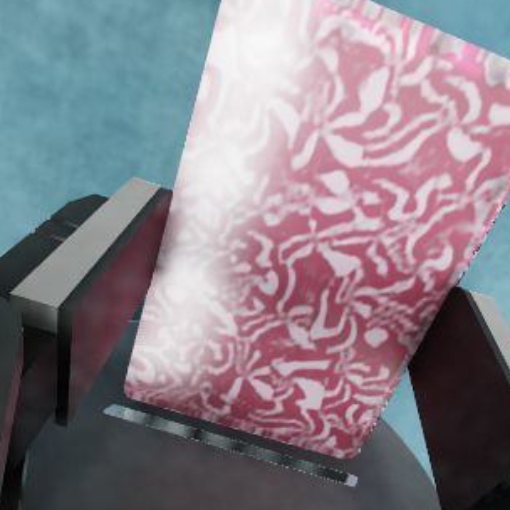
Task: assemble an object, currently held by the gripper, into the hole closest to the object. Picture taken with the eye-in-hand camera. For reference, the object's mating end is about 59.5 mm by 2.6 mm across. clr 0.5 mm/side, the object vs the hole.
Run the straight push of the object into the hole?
No. Tilt the object's back end 4° away from the viewer, pivoting on its leading end. Then guide it straight in.

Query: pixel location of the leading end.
(242, 430)

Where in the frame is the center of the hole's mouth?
(237, 446)

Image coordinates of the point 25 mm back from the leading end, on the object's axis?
(278, 348)

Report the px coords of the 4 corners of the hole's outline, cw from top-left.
(119, 405), (348, 474), (350, 485), (113, 415)

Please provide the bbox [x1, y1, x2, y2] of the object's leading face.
[126, 395, 347, 462]

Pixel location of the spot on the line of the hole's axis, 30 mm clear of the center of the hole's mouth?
(280, 344)

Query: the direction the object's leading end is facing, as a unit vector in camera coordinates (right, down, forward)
[-0.35, 0.87, 0.36]

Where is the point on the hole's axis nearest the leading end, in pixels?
(243, 430)

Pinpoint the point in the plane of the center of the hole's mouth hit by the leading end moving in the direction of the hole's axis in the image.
(236, 446)
